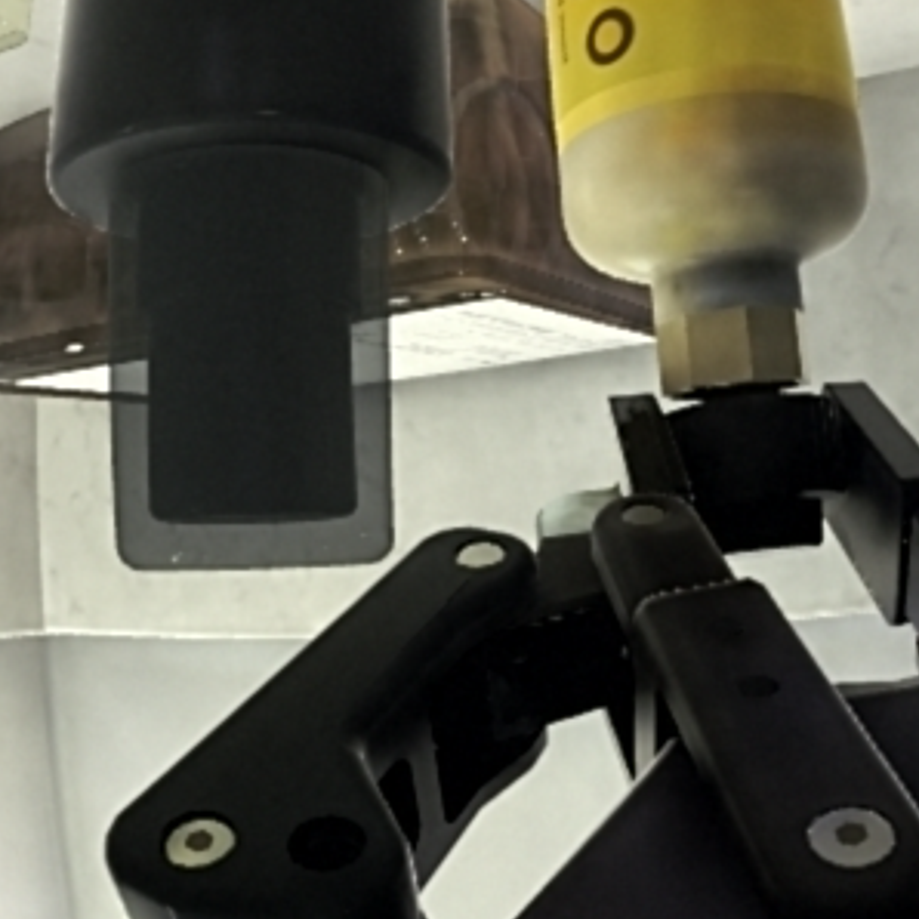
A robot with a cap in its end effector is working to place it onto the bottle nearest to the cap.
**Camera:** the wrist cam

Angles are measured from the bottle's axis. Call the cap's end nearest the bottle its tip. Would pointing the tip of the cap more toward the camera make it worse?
No
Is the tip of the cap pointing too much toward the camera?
No
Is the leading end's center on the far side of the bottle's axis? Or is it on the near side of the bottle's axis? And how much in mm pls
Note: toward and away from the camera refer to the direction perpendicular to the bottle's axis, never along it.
Hard to tell from this view: probably between 10.0 mm to the near side and 6.0 mm to the far side. A closer look or another angle would help.
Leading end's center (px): (743, 413)
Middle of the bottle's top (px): (737, 390)
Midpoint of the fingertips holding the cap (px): (733, 446)
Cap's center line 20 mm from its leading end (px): (759, 550)
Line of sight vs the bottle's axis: 83°
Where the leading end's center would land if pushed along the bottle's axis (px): (741, 390)
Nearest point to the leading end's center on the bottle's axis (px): (739, 413)
